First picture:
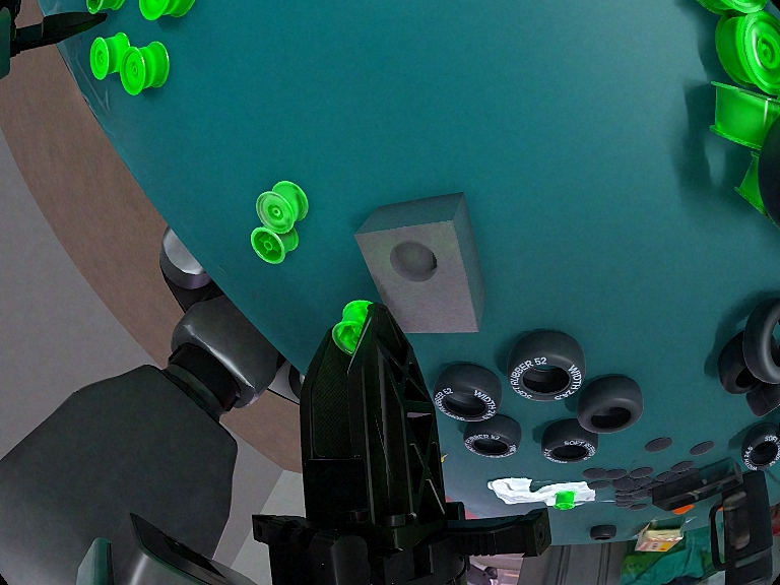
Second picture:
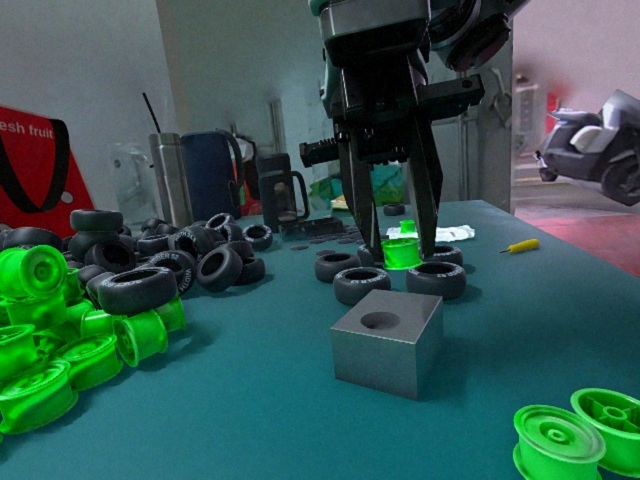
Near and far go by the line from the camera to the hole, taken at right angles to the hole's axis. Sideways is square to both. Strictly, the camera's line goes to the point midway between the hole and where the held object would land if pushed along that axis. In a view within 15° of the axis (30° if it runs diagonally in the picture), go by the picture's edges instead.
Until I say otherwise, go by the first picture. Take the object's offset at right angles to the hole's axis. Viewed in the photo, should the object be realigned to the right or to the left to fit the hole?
Right
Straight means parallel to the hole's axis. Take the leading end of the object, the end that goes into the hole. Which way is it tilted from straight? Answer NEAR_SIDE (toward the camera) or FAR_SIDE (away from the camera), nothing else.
FAR_SIDE
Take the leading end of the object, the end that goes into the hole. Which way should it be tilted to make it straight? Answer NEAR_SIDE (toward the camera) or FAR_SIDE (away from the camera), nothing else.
NEAR_SIDE
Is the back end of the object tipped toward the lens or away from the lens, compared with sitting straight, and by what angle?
Toward the lens, 3°
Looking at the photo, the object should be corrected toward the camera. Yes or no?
Yes
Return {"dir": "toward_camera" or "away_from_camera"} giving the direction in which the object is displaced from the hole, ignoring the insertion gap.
{"dir": "away_from_camera"}
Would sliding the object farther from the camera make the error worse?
Yes
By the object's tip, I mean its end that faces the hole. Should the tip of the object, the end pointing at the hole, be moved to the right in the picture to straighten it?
Yes
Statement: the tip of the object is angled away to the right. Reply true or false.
false
